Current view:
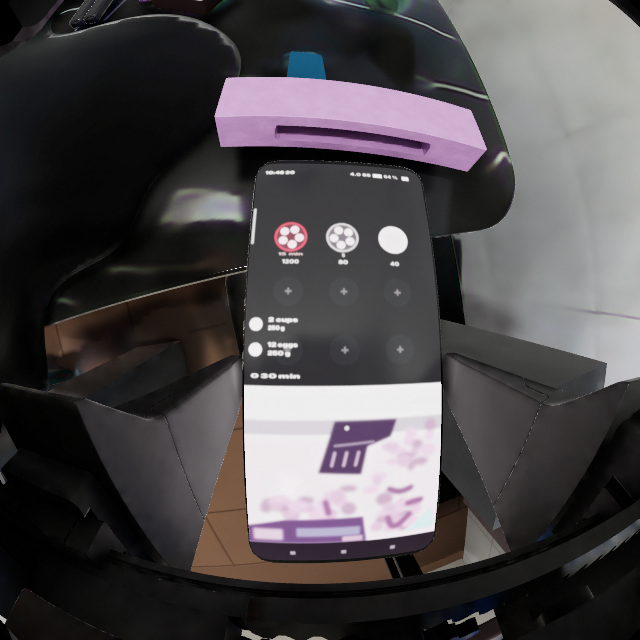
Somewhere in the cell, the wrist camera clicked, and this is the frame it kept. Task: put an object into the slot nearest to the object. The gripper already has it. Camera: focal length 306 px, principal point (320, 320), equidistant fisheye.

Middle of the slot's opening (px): (355, 138)
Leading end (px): (340, 165)
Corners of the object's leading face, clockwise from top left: (266, 158), (412, 166), (407, 176), (268, 170)
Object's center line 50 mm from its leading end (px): (343, 269)
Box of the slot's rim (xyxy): [274, 125, 429, 155]
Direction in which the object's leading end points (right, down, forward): [0.00, -0.98, 0.18]
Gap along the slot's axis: 15.1 mm
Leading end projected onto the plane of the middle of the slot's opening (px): (338, 141)

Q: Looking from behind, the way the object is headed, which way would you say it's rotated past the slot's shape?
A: Counterclockwise.

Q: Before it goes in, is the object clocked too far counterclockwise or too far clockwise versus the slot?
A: counterclockwise

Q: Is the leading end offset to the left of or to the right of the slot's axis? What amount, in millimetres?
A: Left, 7.9 mm

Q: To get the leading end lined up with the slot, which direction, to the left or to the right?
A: Right

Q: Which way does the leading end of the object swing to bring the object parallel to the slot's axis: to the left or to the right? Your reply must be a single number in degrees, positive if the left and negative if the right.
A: 1

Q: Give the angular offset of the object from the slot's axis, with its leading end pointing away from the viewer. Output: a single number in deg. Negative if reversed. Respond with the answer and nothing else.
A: 0

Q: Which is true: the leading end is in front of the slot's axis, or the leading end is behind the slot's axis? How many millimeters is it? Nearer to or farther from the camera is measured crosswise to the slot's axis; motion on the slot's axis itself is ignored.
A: Behind, 1.6 mm

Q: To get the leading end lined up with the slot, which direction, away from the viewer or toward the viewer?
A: Toward
